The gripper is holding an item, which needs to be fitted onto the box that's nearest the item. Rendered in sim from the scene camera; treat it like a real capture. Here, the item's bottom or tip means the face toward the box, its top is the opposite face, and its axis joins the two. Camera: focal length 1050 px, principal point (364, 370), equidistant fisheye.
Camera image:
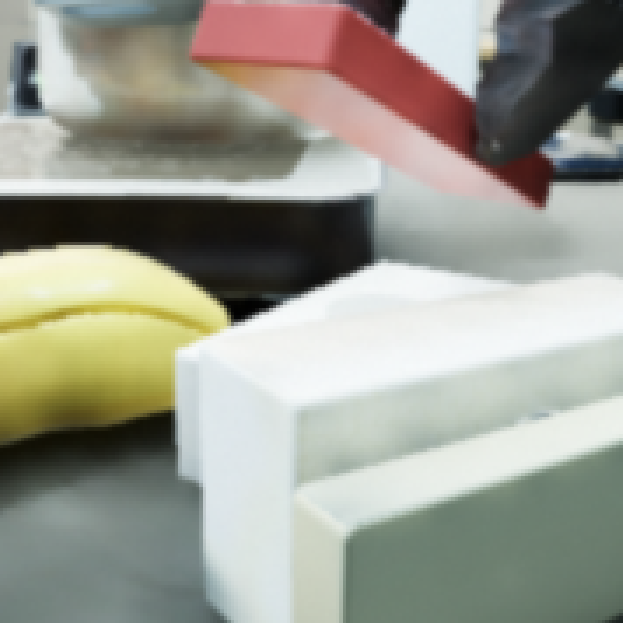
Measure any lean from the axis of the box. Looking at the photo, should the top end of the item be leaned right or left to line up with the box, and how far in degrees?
Left, 12°
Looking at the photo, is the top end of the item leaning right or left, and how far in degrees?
Right, 12°
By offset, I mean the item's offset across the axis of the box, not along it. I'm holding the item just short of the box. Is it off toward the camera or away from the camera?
It's off toward the camera.
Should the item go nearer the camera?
No
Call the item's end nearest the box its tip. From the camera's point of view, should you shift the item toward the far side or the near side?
The far side
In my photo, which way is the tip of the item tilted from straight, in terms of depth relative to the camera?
Toward the camera
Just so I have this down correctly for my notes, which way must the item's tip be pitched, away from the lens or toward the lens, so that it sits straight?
Away
